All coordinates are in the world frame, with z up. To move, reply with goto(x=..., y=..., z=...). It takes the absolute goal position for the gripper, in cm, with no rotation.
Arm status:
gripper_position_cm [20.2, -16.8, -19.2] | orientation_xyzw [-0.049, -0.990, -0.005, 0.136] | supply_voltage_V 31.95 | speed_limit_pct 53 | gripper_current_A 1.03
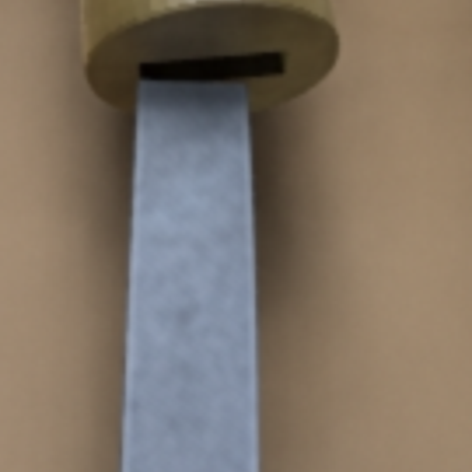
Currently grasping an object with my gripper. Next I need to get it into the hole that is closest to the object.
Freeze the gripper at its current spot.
goto(x=20.2, y=-16.8, z=-19.2)
